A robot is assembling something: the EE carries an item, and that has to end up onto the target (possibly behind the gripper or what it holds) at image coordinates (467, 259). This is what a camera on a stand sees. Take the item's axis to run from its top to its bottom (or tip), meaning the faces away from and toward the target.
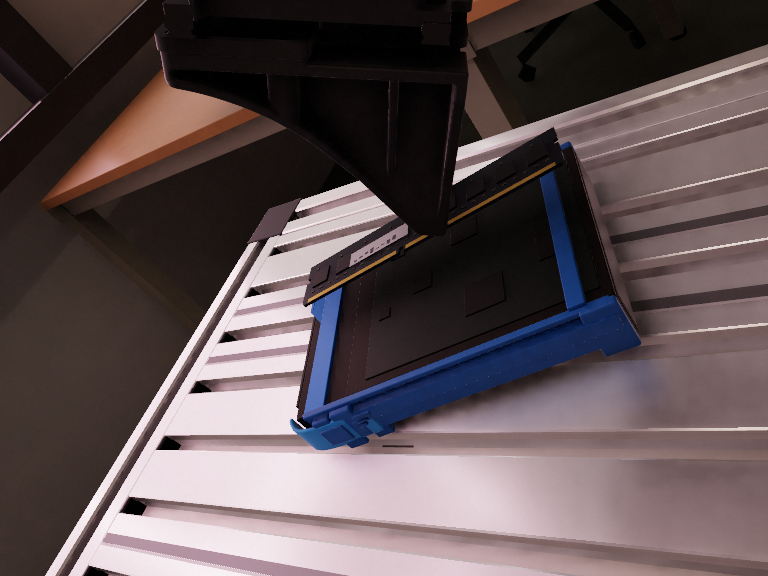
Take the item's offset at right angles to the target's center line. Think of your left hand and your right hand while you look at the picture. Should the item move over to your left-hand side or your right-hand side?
It should move over to the right-hand side.
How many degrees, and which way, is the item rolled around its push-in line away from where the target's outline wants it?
2° counterclockwise.
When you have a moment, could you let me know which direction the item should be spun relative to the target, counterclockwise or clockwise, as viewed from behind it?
Clockwise
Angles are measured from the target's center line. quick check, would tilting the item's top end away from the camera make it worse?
yes
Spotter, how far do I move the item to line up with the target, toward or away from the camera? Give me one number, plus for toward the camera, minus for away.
+14.3 mm
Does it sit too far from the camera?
Yes.
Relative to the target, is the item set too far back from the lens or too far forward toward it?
Too far back from the lens, 14.3 mm.
